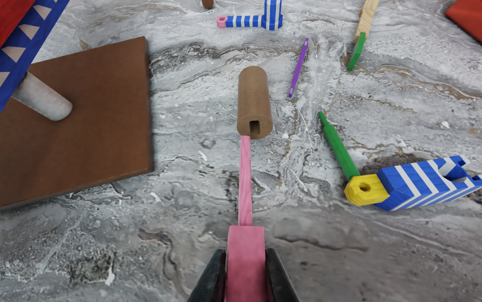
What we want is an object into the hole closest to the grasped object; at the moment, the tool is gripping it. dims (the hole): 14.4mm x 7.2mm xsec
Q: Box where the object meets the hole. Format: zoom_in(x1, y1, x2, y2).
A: zoom_in(180, 80, 310, 210)
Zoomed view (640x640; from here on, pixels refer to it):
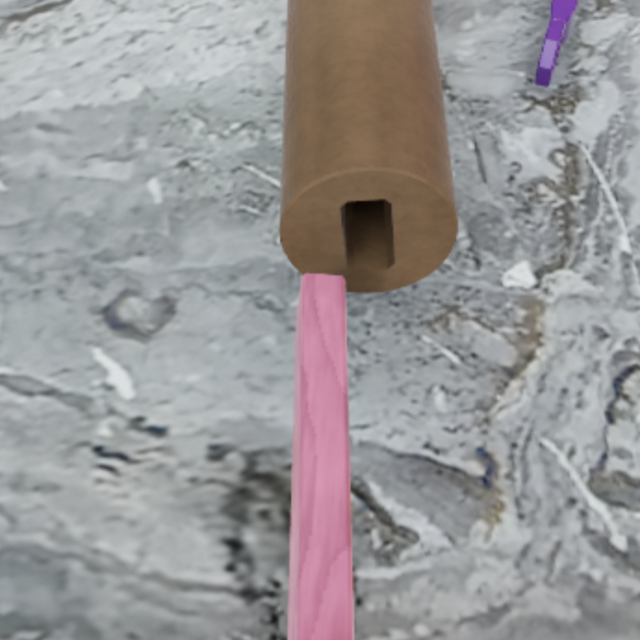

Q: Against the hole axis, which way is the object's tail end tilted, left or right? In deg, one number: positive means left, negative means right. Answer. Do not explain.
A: 0

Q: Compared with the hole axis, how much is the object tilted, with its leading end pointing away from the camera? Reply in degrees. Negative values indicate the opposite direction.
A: 0

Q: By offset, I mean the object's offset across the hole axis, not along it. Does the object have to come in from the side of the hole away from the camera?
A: Yes

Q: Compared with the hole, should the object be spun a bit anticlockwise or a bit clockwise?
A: anticlockwise

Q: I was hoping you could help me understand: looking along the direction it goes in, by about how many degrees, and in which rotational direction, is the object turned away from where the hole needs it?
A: 12° clockwise

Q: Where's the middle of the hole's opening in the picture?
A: (368, 236)

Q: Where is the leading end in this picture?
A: (320, 293)

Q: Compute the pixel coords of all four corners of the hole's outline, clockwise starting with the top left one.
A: (339, 202), (391, 198), (394, 268), (346, 271)

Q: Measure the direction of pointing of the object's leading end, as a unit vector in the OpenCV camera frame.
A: [0.02, -0.80, 0.59]

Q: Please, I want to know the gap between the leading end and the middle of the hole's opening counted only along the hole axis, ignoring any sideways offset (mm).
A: 8.6 mm

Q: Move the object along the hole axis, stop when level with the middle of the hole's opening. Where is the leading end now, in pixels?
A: (320, 247)

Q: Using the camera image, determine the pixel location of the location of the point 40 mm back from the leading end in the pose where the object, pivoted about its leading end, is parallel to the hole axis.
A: (320, 560)

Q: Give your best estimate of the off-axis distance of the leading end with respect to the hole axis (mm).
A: 7.2 mm
